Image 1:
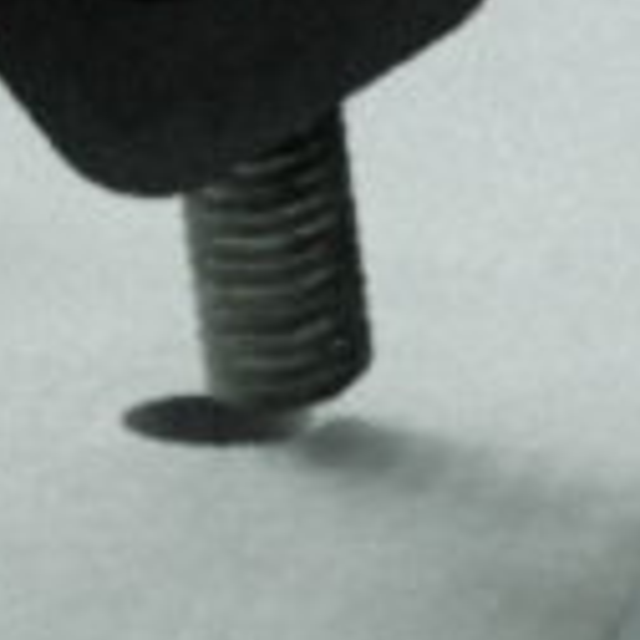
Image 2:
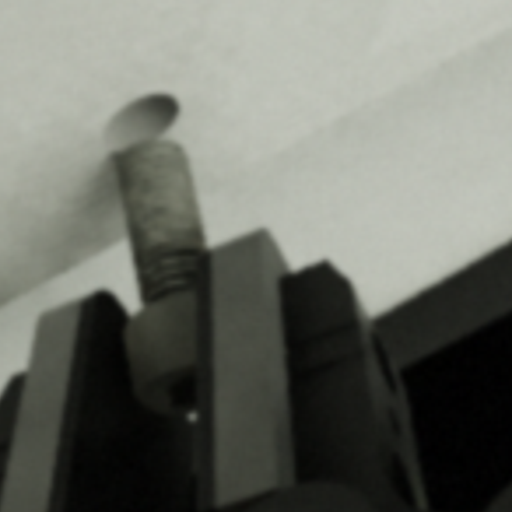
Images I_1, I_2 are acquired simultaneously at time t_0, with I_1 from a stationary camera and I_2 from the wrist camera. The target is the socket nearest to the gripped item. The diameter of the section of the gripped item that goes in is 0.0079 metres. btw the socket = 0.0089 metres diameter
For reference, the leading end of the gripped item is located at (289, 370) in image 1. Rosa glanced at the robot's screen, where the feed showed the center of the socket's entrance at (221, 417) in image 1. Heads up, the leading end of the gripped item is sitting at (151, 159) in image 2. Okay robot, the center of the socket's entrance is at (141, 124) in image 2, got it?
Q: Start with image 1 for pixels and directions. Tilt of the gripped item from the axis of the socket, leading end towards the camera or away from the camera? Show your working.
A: If it were straight, the gripped item would be seen about 75° from end-on
It's seen about 60° from end-on
Its back end leans 75 - 60 = 15° towards the camera, so its leading end points away from the camera
So: Away

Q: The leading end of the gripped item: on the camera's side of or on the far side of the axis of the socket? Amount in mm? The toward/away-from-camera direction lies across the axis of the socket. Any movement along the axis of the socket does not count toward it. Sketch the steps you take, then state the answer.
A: Image 1: leading end at (289, 370), socket at (221, 417)
Image 2: leading end at (151, 159), socket at (141, 124)
Let g be the gap along the axis, d the offset away from image 1's camera, and s the offset to the right in image 1
s ≈ 3.2 mm
In image 1 it looks 2.2 mm out along the axis: 0.96 g + 0.27 d = 2.2
In image 2 it looks -1.0 mm across the axis (right is positive): 1.0 d + 0.08 s = -1.0
Solving: g = 2.6 mm, d = -1.3 mm
So: Camera's side, 1.3 mm

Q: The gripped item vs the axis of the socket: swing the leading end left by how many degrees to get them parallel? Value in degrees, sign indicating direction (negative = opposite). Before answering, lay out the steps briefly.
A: Leading end at (289, 370)
10 mm back along its center line: (264, 180)
If it were straight, that would be at (289, 157)
The difference has a component of 24.8 px left
At about 22.06 px/mm, that's 24.8 / 22.06 = 1.1 mm
Its back end leans asin(1.1 / 10) = 6° that way, so its leading end points right
So: +6

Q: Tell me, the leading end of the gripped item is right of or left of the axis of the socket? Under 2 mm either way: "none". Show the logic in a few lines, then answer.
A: Leading end at (289, 370), socket at (221, 417)
Gap along the axis ≈ 2.6 mm
Pushed straight in, it lands at (289, 424)
Its miss has a component of 68.5 px right
Scale that way ≈ 21.72 px/mm
Offset = 68.5 / 21.72 = 3.2 mm
So: Right

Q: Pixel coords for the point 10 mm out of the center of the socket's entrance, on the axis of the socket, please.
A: (220, 206)

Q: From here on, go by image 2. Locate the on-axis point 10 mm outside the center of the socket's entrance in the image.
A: (182, 194)

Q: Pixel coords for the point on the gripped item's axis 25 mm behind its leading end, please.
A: (192, 364)

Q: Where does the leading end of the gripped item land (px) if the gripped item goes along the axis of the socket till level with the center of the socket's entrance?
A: (141, 142)
